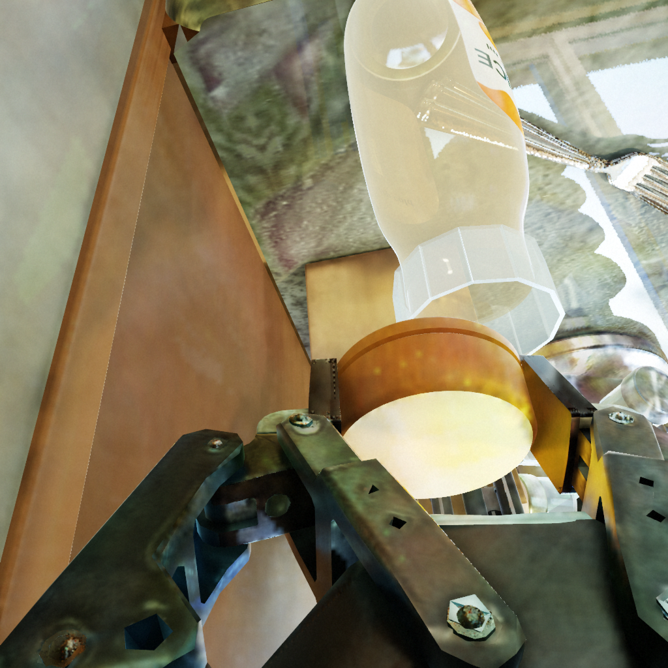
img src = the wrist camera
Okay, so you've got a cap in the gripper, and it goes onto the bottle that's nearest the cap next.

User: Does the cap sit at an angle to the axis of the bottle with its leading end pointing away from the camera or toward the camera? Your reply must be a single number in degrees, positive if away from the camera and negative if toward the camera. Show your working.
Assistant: If it were straight, the cap would be seen about 60° from end-on
It's seen about 50° from end-on
Its rear end leans 60 - 50 = 10° toward the camera, so its leading end points away from the camera
Answer: 10
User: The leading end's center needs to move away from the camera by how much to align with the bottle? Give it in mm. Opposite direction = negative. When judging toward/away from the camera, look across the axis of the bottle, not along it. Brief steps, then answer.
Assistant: Leading end at [424, 381], bottle at [480, 332]
Gap along the axis ≈ 12.4 mm
Pushed straight on, it lands at [417, 346]
Its miss has a component of 0.7 px away from the camera
Scale that way ≈ 1.88 px/mm
Offset = 0.7 / 1.88 = 0.4 mm
Answer: -0.4
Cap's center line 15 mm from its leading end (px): [431, 423]
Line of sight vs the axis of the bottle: 56 degrees
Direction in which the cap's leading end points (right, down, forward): [-0.02, -0.70, 0.72]
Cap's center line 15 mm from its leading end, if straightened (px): [433, 428]
